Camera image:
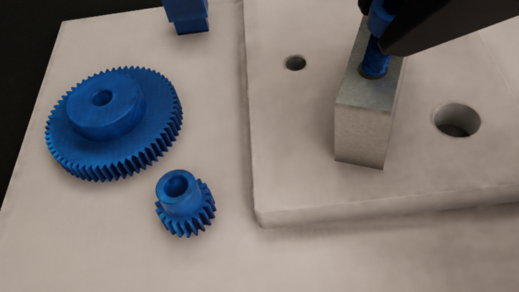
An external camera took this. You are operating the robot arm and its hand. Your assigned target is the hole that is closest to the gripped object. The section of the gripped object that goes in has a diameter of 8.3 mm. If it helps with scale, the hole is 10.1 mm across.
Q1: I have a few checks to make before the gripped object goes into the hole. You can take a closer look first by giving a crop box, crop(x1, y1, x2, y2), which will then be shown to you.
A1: crop(300, 0, 420, 120)
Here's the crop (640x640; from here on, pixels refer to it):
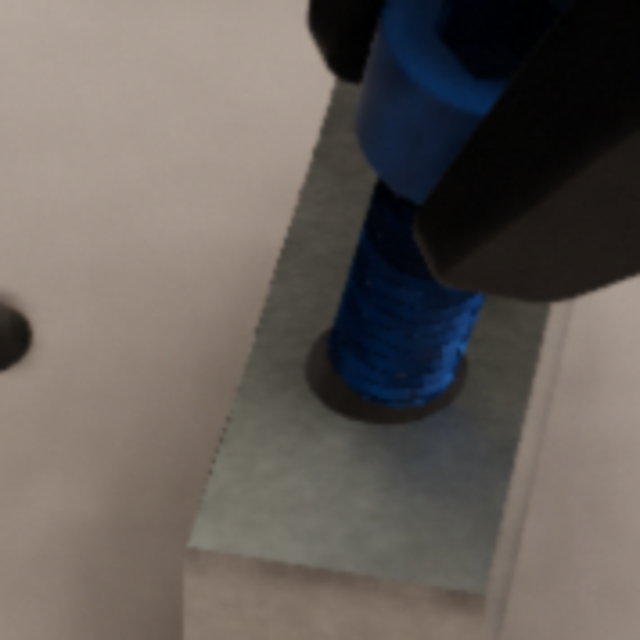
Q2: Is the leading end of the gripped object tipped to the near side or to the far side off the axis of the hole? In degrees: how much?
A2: 7° to the far side
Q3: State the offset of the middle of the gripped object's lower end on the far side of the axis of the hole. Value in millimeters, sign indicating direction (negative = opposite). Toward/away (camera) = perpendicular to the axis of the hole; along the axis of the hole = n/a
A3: -1
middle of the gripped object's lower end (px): (391, 358)
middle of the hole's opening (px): (386, 367)
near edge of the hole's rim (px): (380, 425)
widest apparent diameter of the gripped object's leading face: 132 px
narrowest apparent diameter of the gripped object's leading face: 102 px
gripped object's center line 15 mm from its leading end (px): (445, 197)
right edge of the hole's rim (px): (468, 371)
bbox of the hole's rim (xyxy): [304, 312, 468, 424]
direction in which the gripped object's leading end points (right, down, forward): [0.01, 0.47, 0.88]
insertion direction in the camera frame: [0.13, 0.60, 0.79]
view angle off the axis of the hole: 46°
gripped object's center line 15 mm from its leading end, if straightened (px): (408, 170)
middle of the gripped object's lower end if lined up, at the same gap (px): (387, 351)
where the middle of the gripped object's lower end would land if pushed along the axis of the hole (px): (389, 374)
